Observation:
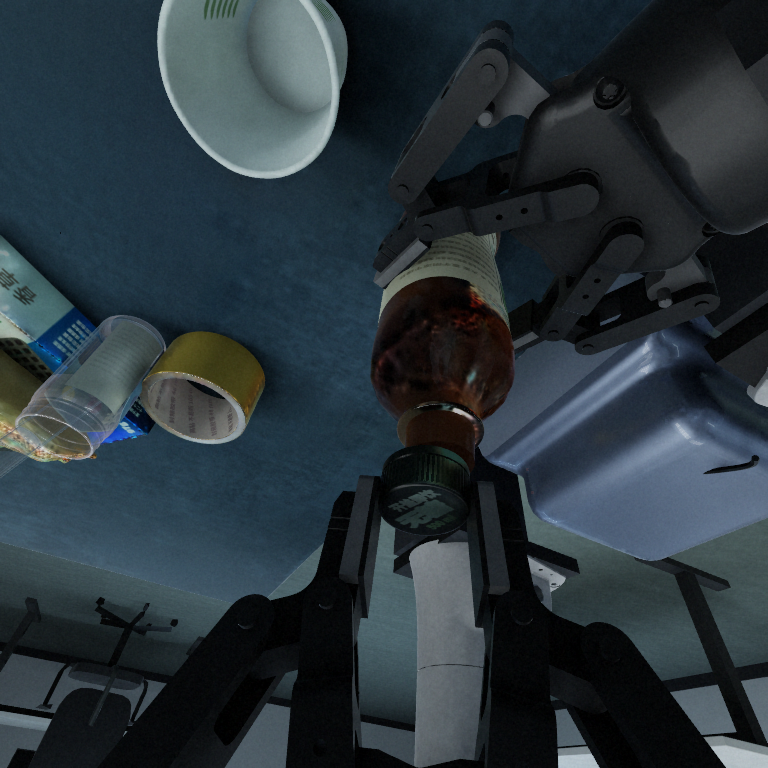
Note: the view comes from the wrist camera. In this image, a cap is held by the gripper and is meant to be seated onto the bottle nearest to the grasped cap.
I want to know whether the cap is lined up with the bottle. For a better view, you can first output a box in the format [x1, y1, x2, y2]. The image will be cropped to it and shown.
[360, 400, 520, 560]
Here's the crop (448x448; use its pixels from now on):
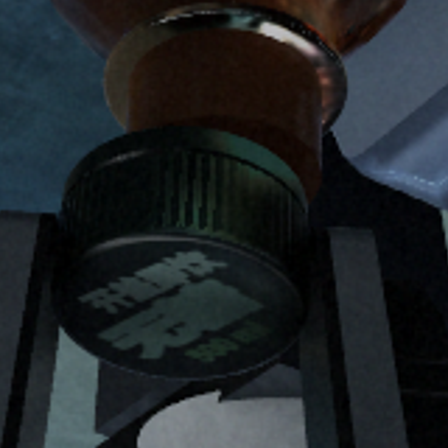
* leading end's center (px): (183, 206)
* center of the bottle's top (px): (221, 177)
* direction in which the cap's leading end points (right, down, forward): [0.09, -0.64, 0.76]
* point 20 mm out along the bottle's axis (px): (222, 321)
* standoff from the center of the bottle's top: 3 mm
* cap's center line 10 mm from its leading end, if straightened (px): (181, 276)
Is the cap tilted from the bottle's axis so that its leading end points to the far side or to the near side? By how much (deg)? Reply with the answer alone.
far side, 4°
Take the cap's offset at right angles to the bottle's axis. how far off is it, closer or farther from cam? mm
farther, 2 mm
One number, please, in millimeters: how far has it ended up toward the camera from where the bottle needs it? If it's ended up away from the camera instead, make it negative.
-2 mm
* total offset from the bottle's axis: 5 mm
